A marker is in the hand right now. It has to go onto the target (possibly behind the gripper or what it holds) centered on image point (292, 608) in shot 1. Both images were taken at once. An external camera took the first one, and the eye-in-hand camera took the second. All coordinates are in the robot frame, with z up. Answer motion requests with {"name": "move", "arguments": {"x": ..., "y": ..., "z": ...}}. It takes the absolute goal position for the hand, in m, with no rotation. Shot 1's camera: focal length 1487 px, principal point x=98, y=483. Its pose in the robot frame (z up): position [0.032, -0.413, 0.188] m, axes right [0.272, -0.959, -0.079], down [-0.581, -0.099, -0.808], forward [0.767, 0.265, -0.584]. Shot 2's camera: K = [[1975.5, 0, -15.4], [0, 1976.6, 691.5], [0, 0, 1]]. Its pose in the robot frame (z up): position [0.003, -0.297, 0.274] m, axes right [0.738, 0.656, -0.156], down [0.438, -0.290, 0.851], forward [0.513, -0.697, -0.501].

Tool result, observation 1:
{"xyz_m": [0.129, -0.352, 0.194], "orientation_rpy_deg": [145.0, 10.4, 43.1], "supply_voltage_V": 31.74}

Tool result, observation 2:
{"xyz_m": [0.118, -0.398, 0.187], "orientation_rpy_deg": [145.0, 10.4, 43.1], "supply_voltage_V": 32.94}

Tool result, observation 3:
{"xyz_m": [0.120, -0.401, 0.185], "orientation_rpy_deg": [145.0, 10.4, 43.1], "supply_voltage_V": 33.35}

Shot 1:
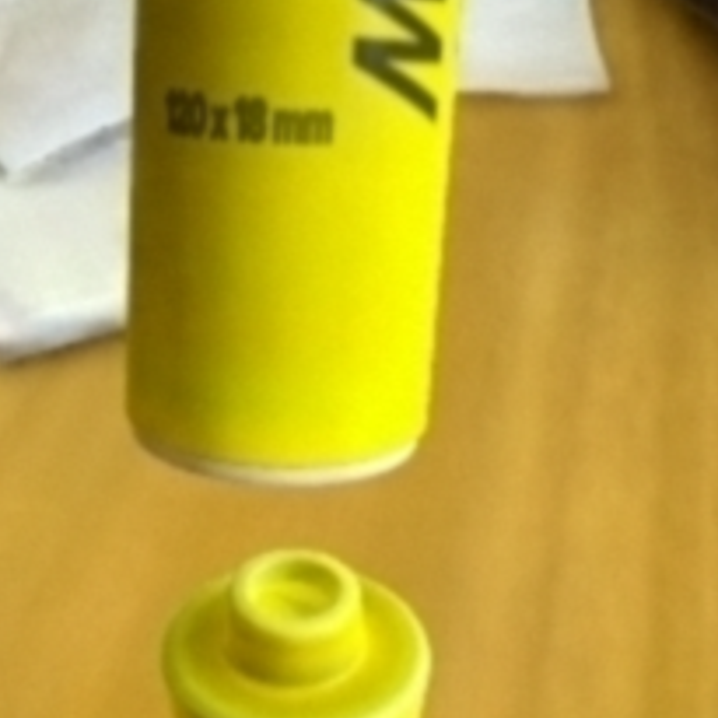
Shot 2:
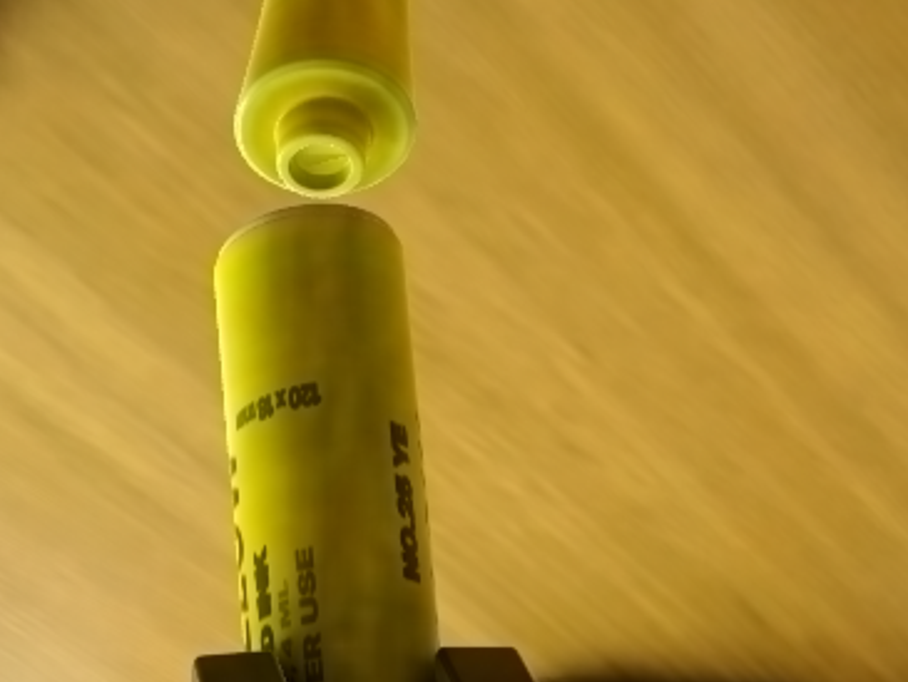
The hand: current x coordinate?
0.120 m
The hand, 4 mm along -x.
{"name": "move", "arguments": {"x": 0.116, "y": -0.401, "z": 0.185}}
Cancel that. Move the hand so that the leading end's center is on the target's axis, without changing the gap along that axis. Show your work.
Now at [0.120, -0.401, 0.185]
Move by [0.002, -0.001, 0.000]
x: 0.120 + 0.002 = 0.122
y: -0.401 - 0.001 = -0.402
z: 0.185 + 0.000 = 0.185
=> {"name": "move", "arguments": {"x": 0.122, "y": -0.402, "z": 0.185}}
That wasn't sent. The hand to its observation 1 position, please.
{"name": "move", "arguments": {"x": 0.129, "y": -0.352, "z": 0.194}}
